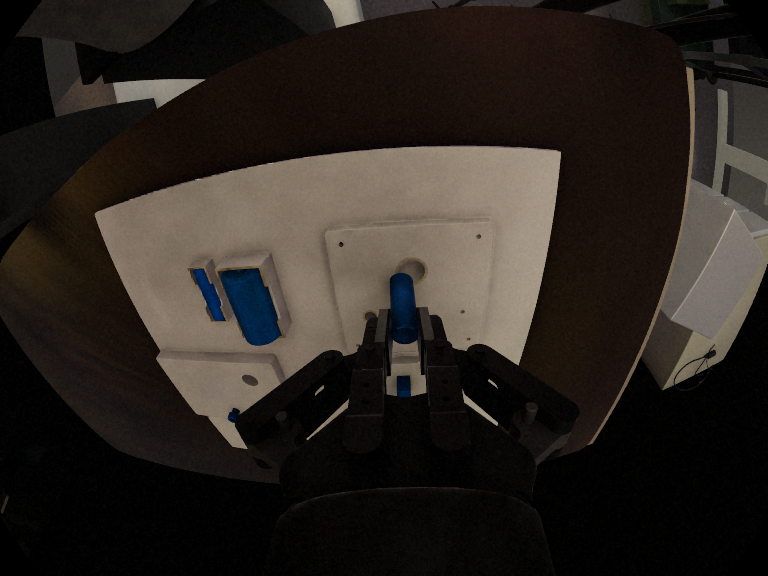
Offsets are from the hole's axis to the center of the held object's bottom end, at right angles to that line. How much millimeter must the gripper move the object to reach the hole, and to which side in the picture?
7.5 mm to the right

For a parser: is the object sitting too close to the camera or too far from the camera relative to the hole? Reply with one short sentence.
It is too far from the camera.

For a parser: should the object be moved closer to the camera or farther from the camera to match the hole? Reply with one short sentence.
It should be moved closer to the camera.

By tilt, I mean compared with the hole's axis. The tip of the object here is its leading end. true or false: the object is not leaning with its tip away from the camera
true

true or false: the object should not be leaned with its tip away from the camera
false
